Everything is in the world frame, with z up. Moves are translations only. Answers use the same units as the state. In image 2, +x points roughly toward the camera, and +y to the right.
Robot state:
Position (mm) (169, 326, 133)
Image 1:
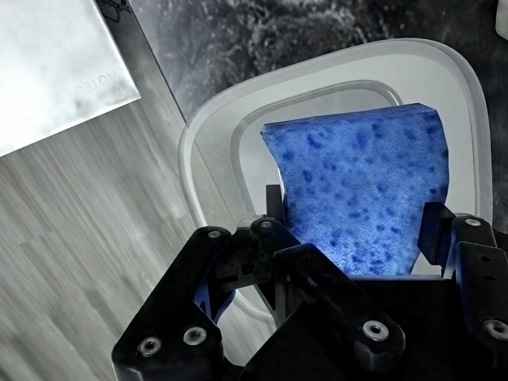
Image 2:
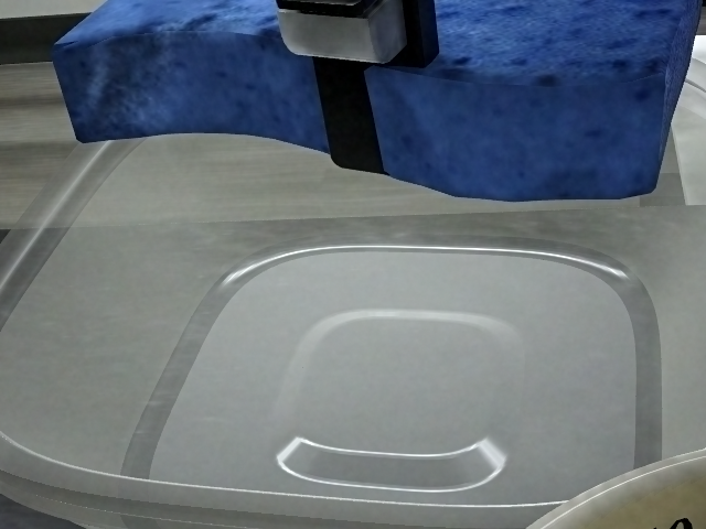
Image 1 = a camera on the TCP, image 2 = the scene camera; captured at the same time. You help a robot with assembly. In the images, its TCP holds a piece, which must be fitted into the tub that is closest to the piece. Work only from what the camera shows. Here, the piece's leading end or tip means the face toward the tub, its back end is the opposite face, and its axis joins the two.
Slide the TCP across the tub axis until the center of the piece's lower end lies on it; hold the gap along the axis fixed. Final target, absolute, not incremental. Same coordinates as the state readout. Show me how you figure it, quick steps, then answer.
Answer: Now at (169, 326, 133)
Move by (-2, -8, 0)
x: 169 - 2 = 167
y: 326 - 8 = 318
z: 133 + 0 = 133
So: (167, 318, 133)
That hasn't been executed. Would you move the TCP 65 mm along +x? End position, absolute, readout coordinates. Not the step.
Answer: (234, 326, 133)
